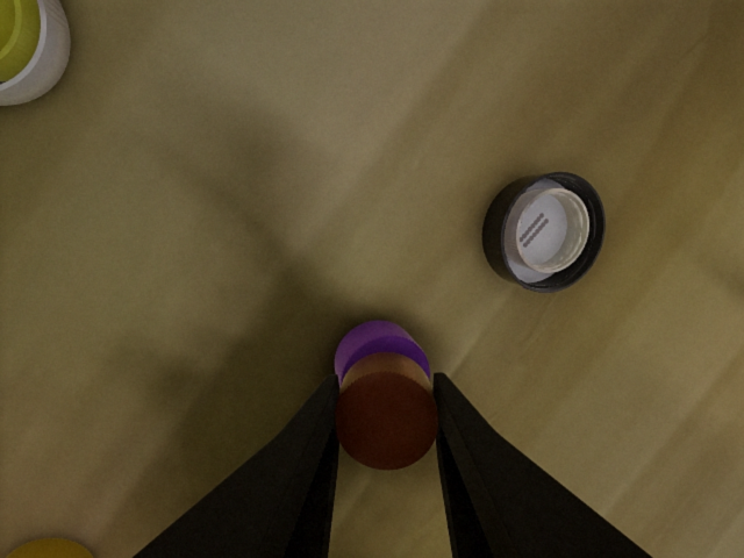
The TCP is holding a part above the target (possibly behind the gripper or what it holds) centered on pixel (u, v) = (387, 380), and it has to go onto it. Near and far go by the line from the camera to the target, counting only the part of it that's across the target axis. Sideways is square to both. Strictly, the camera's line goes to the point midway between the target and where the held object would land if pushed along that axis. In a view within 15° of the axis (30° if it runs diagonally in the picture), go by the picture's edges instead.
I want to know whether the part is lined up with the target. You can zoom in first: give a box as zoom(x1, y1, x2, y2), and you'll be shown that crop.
zoom(290, 290, 450, 450)
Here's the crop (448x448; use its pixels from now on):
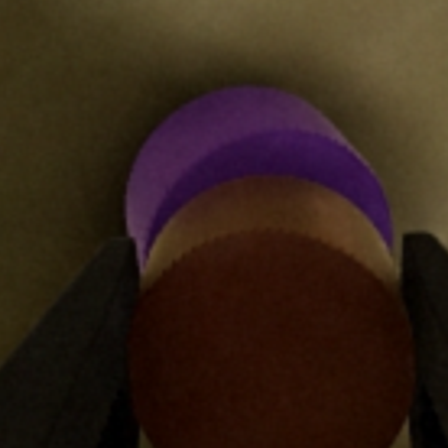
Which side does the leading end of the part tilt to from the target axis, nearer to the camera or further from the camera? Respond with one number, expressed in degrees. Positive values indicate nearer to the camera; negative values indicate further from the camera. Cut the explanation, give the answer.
-11
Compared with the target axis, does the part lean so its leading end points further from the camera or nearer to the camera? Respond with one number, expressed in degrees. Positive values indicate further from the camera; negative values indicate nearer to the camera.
11
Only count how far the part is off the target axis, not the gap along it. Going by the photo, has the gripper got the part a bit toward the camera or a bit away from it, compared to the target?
A bit away from the camera, 1 mm.
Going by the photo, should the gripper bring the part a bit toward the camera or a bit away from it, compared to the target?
A bit toward the camera, 1 mm.
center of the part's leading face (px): (269, 296)
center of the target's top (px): (272, 253)
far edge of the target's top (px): (325, 351)
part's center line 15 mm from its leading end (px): (269, 363)
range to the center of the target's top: 12.7 cm
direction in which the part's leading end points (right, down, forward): [0.04, -0.13, 0.99]
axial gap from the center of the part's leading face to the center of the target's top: 6 mm
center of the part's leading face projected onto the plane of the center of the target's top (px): (257, 272)
